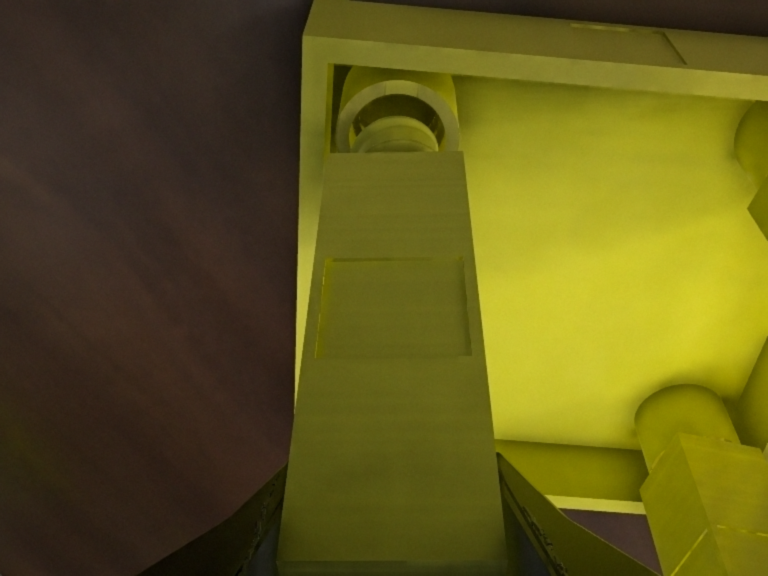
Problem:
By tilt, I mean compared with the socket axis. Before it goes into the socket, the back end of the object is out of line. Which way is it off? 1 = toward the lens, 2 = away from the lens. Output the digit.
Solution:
2
